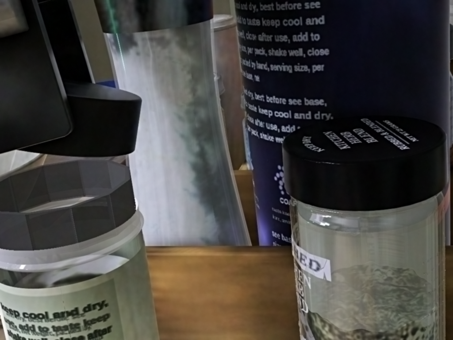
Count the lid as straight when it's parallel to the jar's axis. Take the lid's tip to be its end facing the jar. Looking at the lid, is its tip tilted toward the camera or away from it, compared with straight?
toward
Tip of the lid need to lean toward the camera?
No
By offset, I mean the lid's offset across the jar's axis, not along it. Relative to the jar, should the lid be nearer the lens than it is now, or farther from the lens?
Nearer
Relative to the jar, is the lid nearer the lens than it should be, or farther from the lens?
Farther
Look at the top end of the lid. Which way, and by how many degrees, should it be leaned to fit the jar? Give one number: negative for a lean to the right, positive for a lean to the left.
+18°
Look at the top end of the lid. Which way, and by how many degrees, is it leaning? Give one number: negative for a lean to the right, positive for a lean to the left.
-18°
